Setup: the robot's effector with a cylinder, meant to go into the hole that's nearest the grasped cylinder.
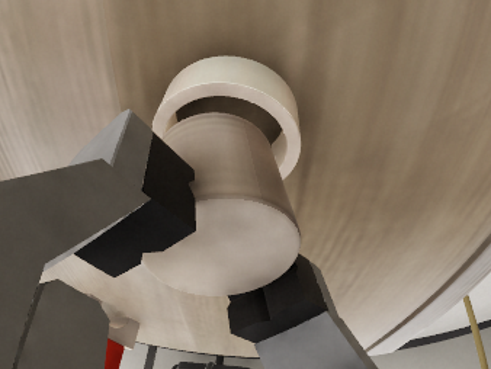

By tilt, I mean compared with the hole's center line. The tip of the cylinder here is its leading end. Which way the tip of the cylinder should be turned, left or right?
It should be turned to the right.
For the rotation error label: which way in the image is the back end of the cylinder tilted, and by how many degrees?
Right, 8.8°
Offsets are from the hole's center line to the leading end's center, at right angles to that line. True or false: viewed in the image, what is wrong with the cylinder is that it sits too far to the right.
False
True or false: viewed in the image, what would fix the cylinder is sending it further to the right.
True
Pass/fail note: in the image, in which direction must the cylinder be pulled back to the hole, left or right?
Right
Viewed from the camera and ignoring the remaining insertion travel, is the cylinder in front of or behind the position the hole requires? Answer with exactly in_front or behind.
in_front
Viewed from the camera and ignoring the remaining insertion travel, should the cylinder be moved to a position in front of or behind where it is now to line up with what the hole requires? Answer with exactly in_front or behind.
behind
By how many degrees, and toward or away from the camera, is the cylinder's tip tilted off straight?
9.8 degrees, away from the camera.
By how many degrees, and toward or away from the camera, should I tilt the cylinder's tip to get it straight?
9.8 degrees, toward the camera.
